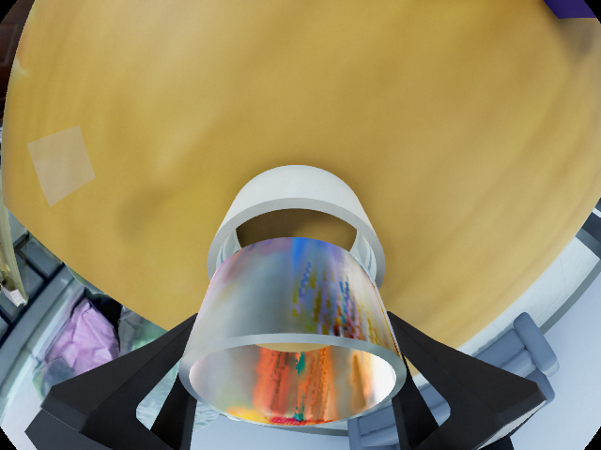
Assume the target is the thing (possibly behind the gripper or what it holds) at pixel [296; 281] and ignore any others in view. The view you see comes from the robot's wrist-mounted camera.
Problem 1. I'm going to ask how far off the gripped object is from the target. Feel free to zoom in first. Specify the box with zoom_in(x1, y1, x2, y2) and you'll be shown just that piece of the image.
zoom_in(120, 90, 480, 450)
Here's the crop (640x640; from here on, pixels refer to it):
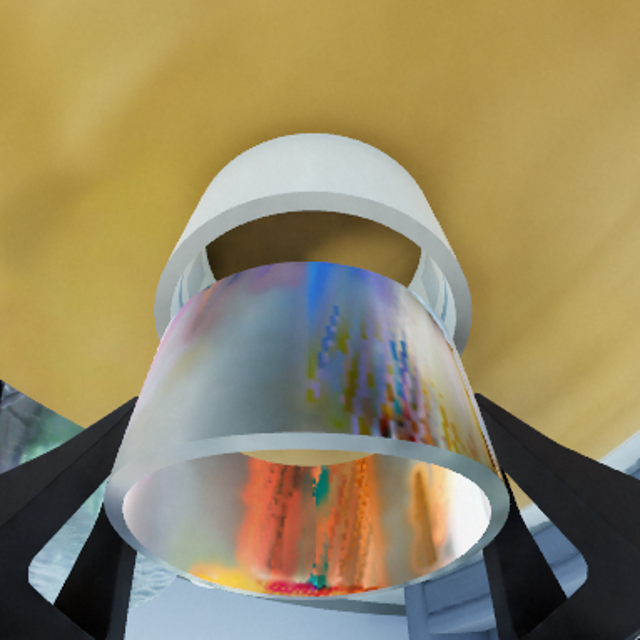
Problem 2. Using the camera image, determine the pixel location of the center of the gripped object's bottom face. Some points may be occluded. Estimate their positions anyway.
(307, 391)
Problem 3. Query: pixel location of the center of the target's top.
(312, 341)
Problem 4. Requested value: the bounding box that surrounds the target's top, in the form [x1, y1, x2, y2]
[154, 193, 472, 434]
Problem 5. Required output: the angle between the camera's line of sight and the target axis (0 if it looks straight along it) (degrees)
43
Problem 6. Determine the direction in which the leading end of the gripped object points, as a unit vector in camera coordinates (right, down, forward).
[-0.02, -0.46, 0.89]
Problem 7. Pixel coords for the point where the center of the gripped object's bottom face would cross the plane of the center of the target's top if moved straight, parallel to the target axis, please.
(307, 379)
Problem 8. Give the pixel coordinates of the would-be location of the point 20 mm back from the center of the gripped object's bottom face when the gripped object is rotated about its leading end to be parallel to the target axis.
(306, 451)
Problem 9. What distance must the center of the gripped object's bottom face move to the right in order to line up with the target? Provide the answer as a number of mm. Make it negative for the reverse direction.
1
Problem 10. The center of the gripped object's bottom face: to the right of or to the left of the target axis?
Left
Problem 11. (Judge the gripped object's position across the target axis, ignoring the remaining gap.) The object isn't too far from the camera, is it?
Yes, it is.
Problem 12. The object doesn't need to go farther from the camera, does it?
No, it doesn't.
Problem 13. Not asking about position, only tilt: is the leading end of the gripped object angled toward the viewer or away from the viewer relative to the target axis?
Away
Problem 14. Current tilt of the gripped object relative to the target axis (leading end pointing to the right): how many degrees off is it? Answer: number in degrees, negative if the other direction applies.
0
